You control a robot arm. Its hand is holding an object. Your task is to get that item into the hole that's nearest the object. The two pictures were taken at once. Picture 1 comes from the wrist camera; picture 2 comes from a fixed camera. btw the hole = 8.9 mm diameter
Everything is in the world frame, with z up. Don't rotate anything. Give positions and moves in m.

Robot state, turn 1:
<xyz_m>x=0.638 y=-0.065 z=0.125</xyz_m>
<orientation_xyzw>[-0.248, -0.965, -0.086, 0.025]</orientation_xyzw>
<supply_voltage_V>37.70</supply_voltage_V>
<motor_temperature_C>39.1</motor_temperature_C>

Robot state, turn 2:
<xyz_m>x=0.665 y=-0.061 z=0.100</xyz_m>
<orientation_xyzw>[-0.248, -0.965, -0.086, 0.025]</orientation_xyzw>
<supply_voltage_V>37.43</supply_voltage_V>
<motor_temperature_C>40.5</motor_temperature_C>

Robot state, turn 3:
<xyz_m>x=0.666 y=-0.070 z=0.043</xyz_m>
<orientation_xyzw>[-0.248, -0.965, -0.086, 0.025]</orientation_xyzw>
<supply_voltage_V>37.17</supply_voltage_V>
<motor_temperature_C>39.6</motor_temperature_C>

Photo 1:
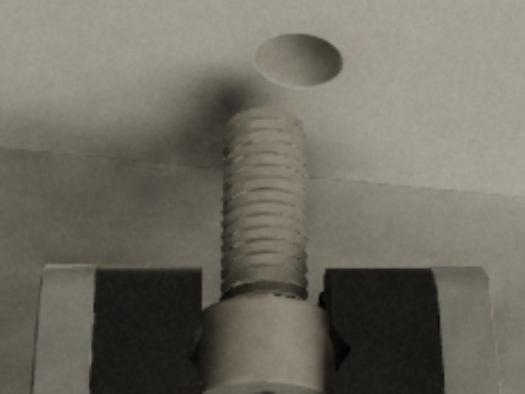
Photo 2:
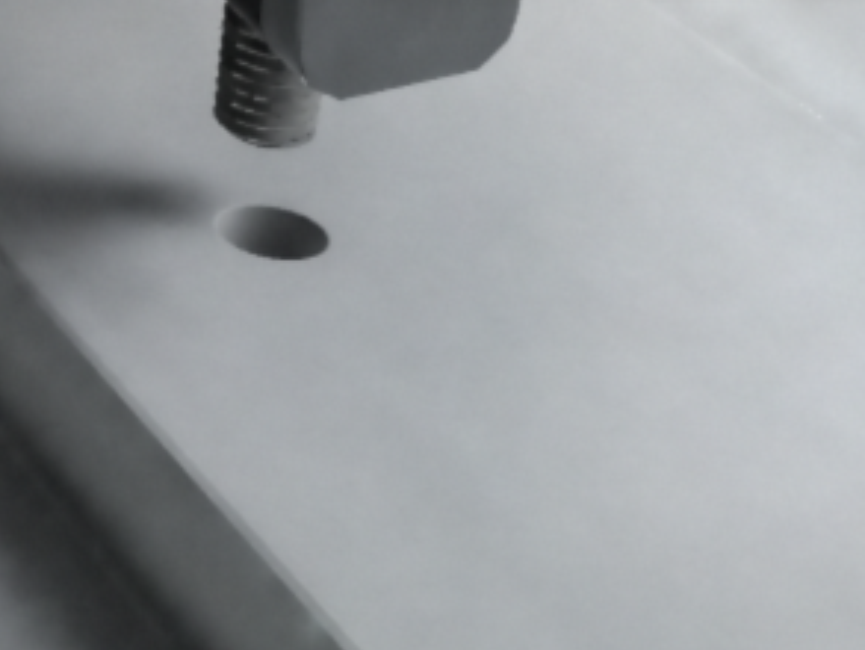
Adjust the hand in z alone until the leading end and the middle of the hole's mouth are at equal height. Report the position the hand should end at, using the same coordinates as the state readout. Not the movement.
x=0.666 y=-0.070 z=0.035
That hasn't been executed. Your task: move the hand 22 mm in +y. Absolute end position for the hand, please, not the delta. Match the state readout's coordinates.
x=0.666 y=-0.048 z=0.043
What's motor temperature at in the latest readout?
39.6 C
